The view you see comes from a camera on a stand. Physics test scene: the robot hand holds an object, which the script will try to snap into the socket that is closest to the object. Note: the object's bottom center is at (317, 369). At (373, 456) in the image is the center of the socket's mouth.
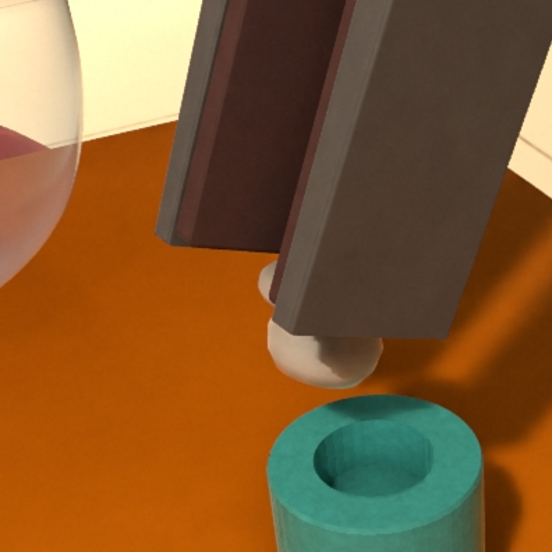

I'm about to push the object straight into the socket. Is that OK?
No. Swing the object's top 17° to the left and 12° toward the viewer, pivoting on its bottom. Shift the object 5.4 mm to the right and 3.4 mm toward the viewer. Then push it straight in.
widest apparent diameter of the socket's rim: 122 px
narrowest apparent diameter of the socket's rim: 76 px
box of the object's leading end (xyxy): [266, 347, 368, 392]
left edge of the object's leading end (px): (266, 359)
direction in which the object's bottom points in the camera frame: [-0.19, 0.91, 0.36]
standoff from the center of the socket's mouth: 10.6 mm
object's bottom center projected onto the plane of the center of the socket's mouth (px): (325, 442)
